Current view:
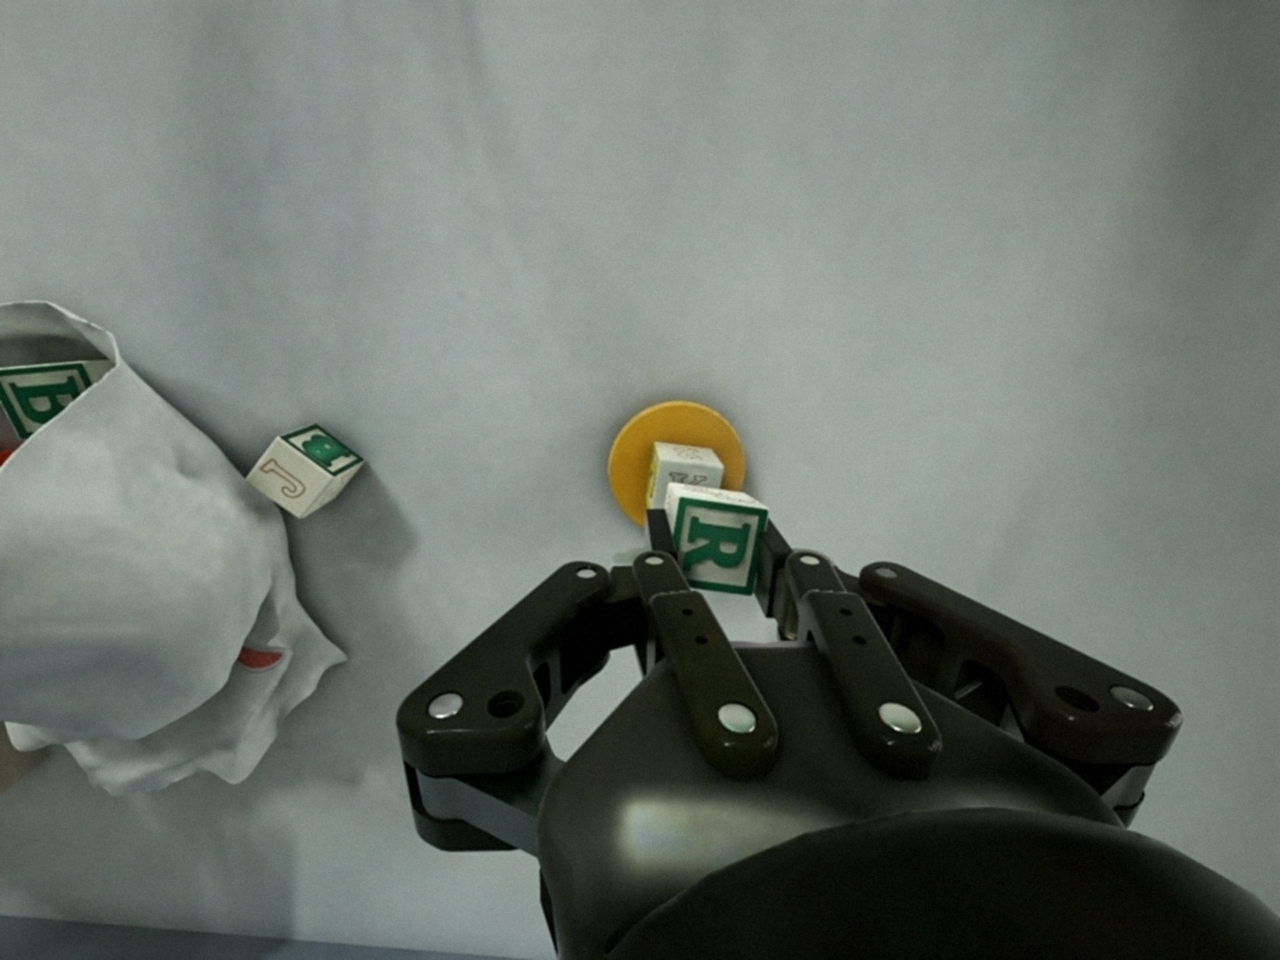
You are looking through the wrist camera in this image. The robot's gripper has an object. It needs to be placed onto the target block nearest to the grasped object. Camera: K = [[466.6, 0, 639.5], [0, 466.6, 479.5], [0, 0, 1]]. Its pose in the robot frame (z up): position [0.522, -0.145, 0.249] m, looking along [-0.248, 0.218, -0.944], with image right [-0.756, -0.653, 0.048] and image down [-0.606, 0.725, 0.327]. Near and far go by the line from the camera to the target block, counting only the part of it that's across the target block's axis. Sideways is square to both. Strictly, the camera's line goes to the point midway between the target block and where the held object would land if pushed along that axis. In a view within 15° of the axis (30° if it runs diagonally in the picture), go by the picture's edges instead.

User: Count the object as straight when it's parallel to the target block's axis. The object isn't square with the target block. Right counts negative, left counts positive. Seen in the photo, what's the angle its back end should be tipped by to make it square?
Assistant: 4.2°

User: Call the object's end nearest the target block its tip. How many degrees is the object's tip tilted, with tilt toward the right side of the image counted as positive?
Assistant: -4.2°

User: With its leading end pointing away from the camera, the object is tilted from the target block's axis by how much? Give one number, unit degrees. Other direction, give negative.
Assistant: 10.8

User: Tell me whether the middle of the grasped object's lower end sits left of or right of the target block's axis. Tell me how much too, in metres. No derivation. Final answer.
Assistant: 0.0004 m right

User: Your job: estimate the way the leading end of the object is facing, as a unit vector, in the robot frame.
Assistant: [-0.13, 0.15, -0.98]

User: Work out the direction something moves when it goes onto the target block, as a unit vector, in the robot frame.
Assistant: [0.00, 0.00, -1.00]

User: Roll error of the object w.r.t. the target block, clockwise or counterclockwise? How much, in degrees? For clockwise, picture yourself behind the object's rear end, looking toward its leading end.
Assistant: 1.1° clockwise

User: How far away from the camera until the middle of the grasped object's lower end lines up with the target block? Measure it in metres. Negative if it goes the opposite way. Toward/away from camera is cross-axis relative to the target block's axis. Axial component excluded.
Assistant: 0.0001

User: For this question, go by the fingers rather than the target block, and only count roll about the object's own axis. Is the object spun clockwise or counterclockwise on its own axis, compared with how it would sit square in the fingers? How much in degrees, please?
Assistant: 8.1° clockwise

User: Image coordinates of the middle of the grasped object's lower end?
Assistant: [700, 525]

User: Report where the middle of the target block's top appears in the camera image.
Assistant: [686, 493]

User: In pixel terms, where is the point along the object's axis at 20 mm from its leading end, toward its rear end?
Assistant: [710, 538]

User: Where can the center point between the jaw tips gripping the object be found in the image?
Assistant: [701, 535]

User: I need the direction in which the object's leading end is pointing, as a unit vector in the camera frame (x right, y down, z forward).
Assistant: [-0.04, -0.13, 0.99]

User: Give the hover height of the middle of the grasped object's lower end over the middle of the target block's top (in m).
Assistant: 0.0355

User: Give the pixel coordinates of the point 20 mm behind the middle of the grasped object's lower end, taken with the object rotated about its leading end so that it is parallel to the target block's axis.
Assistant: [710, 549]

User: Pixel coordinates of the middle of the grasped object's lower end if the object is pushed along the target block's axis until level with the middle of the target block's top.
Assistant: [687, 493]
